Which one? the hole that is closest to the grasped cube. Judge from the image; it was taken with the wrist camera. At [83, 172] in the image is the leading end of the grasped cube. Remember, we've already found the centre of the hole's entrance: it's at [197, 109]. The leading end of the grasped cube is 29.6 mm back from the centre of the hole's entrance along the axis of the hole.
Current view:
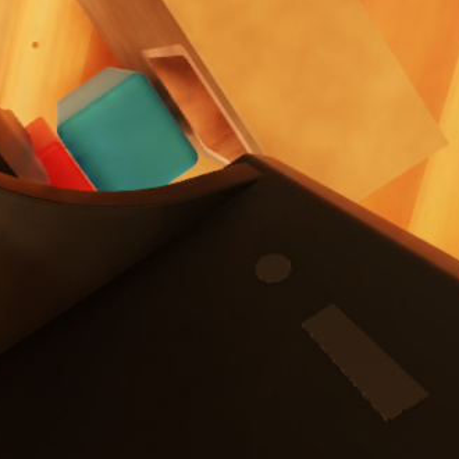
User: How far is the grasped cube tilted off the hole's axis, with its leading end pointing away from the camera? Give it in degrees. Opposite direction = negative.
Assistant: +5

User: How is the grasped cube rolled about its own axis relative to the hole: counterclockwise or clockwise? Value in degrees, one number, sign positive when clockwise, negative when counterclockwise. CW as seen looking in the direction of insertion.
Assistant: +7

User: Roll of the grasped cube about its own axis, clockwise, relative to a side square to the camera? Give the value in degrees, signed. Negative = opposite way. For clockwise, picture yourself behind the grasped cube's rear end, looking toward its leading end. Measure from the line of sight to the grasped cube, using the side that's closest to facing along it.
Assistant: +22

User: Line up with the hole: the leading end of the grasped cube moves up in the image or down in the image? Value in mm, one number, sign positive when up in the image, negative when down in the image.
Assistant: -2

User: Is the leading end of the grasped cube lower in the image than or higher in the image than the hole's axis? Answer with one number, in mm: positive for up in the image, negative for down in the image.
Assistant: +2
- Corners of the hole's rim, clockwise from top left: [146, 57], [184, 55], [269, 184], [205, 147]
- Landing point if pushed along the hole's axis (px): [190, 101]
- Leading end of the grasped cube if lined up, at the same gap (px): [88, 181]
